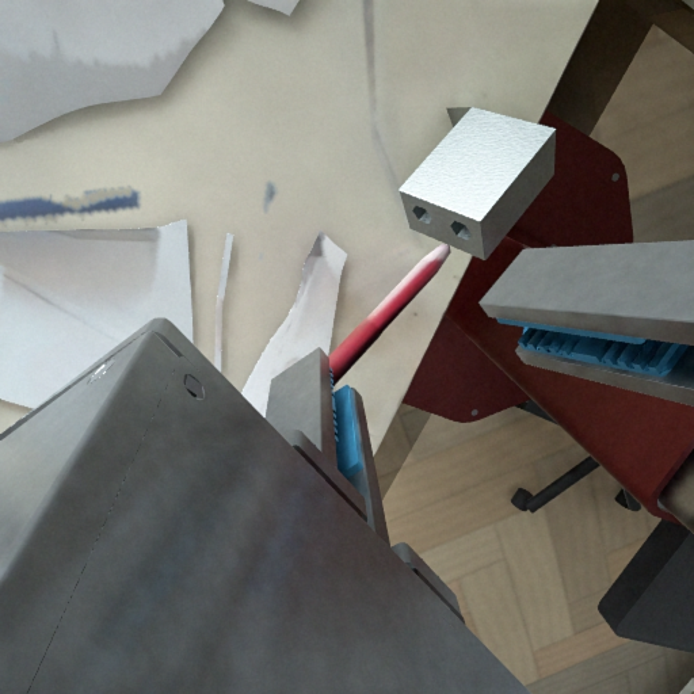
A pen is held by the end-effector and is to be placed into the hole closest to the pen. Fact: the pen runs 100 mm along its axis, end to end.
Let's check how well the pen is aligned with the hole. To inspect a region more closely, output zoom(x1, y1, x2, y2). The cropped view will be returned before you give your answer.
zoom(380, 190, 520, 330)
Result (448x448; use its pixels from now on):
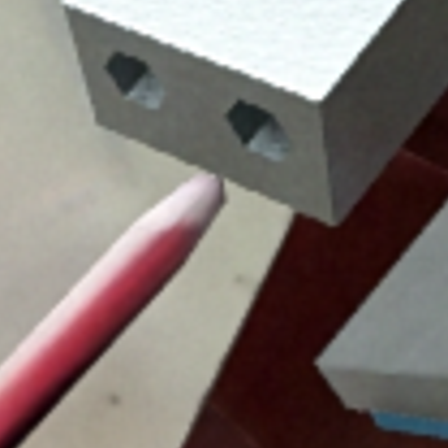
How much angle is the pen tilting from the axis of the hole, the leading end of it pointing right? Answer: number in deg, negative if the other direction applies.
3
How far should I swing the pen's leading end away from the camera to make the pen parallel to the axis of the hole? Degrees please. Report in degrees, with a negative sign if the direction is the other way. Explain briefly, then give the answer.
Leading end at [222, 177]
30 mm back along its center line: [82, 329]
If it were straight, that would be at [87, 342]
The difference has a component of 6.9 px towards the camera
At about 2.92 px/mm, that's 6.9 / 2.92 = 2.4 mm
Its rear end leans asin(2.4 / 30) = 5° that way, so its leading end points away from the camera
Final answer: -5
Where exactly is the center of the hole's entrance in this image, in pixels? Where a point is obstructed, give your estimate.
[258, 130]
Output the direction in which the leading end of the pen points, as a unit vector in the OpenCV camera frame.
[0.65, -0.69, 0.31]
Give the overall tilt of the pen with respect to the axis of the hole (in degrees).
5°
